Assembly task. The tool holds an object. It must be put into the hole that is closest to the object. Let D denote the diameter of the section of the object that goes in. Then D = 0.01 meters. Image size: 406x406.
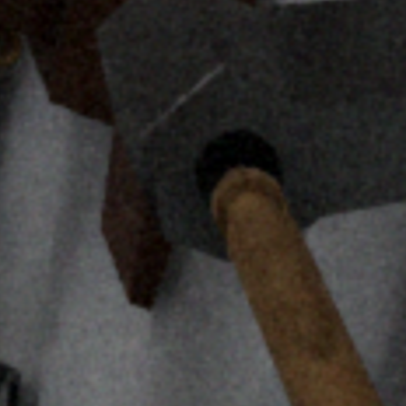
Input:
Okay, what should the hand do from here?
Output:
Move the object 3.6 mm further from the camera. Then guide it straight in.
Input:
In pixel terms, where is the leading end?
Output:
[240, 187]
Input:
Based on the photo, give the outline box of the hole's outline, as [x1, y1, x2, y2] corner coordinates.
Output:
[195, 130, 282, 220]
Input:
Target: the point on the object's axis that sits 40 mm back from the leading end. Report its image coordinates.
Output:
[313, 352]
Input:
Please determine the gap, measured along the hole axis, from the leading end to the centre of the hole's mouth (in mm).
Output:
9.3 mm
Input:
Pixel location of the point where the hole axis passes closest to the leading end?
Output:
[255, 208]
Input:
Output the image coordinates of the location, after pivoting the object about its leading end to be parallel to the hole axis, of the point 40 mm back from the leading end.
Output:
[321, 348]
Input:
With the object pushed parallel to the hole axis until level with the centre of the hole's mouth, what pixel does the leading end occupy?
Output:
[224, 155]
